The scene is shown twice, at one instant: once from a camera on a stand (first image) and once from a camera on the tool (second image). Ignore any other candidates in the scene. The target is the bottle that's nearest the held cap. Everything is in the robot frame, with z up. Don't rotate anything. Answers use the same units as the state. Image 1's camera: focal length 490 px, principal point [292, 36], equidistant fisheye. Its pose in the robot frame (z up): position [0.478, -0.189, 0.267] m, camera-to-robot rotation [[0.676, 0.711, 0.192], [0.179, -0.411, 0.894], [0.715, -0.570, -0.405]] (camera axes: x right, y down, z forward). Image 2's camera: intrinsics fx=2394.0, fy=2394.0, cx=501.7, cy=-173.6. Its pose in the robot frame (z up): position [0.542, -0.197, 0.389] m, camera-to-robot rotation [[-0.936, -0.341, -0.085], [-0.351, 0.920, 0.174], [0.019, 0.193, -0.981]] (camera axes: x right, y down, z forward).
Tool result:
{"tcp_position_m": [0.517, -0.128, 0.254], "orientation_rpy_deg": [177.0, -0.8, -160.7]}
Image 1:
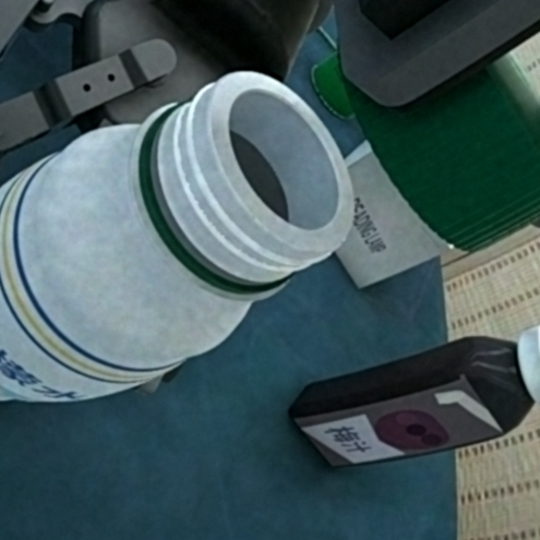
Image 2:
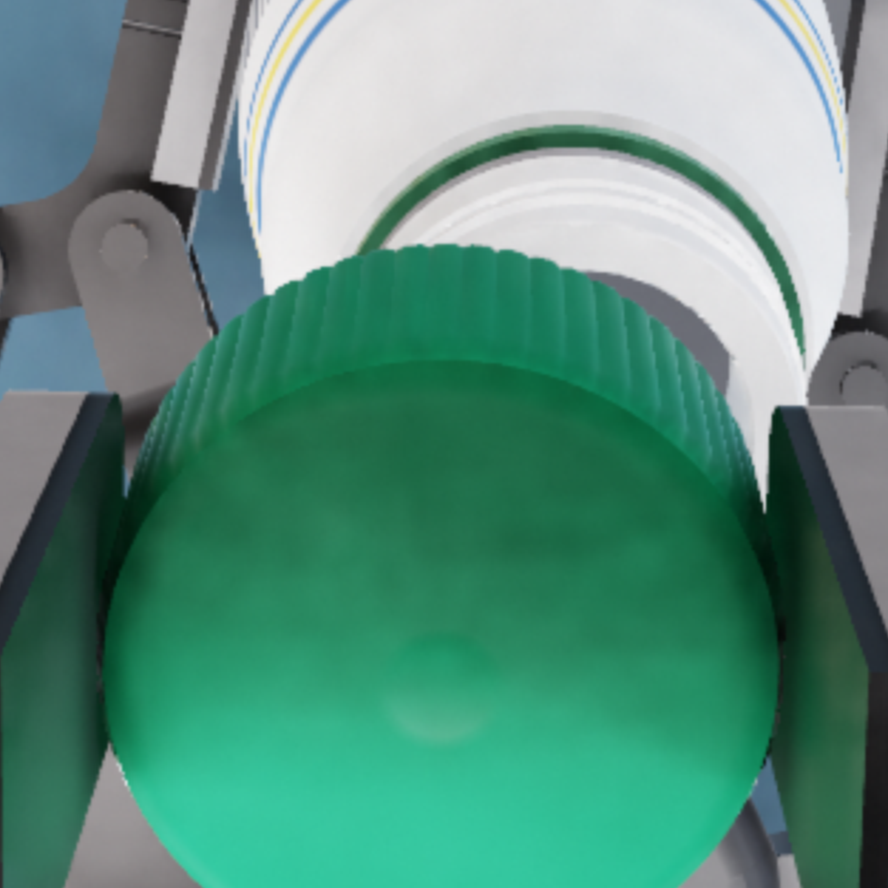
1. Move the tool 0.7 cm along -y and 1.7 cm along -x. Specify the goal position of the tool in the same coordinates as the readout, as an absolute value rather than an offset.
[0.500, -0.135, 0.254]

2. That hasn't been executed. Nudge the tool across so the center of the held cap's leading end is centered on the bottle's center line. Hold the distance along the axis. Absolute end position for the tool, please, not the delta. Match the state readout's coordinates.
[0.507, -0.130, 0.254]
